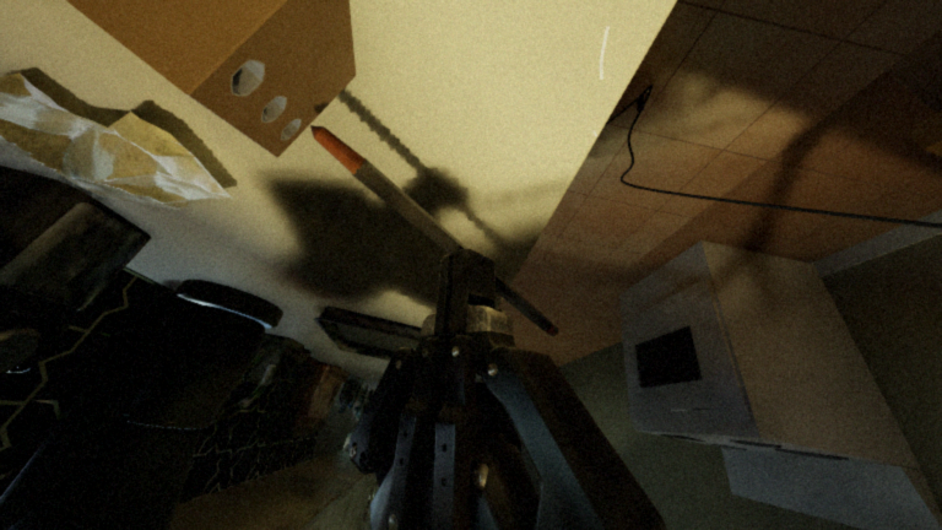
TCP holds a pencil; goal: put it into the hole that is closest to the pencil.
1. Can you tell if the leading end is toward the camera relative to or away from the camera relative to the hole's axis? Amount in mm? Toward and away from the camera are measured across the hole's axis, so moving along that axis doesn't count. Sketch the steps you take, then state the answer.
Leading end at [310, 125], hole at [274, 109]
Gap along the axis ≈ 8.1 mm
Pushed straight in, it lands at [286, 104]
Its miss has a component of 6.0 px away from the camera
Scale that way ≈ 1.58 px/mm
Offset = 6.0 / 1.58 = 3.8 mm
=> Away, 3.8 mm

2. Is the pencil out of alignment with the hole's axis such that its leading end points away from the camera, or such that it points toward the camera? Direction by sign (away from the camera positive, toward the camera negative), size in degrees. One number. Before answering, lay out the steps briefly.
If it were straight, the pencil would be seen about 73° from end-on
It's seen about 86° from end-on
Its rear end leans 86 - 73 = 13° away from the camera, so its leading end points toward the camera
=> -13
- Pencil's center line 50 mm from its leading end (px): [423, 221]
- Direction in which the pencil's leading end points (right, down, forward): [-0.64, -0.54, -0.55]
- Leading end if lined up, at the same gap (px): [299, 130]
